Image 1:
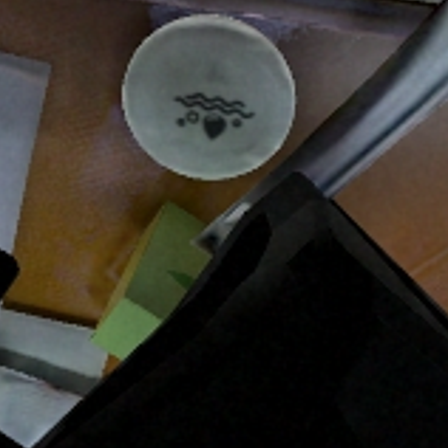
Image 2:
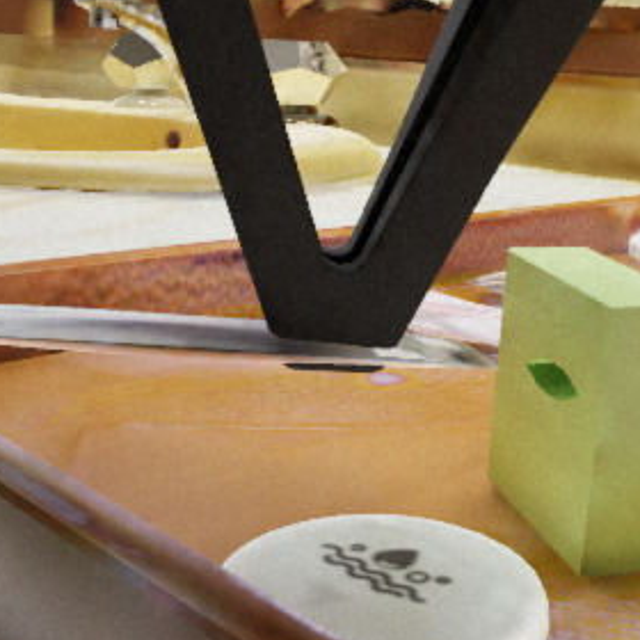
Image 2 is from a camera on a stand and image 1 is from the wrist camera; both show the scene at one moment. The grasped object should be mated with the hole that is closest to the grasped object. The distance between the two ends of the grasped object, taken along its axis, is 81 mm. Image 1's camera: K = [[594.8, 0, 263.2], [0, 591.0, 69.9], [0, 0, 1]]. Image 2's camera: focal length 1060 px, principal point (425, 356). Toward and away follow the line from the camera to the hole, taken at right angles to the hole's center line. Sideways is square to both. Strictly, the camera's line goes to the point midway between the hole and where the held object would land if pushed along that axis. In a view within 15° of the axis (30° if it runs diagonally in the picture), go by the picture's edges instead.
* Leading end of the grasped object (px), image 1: (218, 263)
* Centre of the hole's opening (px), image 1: (198, 288)
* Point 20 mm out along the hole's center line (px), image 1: (244, 230)
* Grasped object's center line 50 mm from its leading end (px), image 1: (376, 118)
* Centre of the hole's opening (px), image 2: (551, 378)
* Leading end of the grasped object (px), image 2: (483, 353)
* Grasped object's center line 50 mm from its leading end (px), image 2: (128, 332)
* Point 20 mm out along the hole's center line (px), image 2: (427, 386)
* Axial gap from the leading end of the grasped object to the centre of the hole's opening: 12 mm
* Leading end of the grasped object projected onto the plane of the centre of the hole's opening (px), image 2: (558, 350)
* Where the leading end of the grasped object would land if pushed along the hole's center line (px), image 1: (189, 299)
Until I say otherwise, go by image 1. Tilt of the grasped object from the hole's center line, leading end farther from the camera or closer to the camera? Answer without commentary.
Farther
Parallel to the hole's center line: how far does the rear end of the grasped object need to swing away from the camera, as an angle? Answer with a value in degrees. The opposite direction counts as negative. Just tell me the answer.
3
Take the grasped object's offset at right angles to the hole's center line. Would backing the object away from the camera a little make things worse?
No
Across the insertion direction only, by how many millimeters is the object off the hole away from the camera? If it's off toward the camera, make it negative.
-5 mm
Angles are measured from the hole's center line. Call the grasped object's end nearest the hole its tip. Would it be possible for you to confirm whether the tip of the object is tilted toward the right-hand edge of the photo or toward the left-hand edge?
It is tilted toward the left-hand edge.
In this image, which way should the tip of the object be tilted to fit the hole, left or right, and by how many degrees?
Right, 7 degrees
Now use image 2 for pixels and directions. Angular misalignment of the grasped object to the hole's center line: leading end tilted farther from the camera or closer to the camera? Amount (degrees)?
Closer, 4 degrees
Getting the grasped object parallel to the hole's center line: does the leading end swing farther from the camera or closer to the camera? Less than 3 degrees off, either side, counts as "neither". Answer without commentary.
Farther
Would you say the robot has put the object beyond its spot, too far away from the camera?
No
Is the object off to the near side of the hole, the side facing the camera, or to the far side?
near
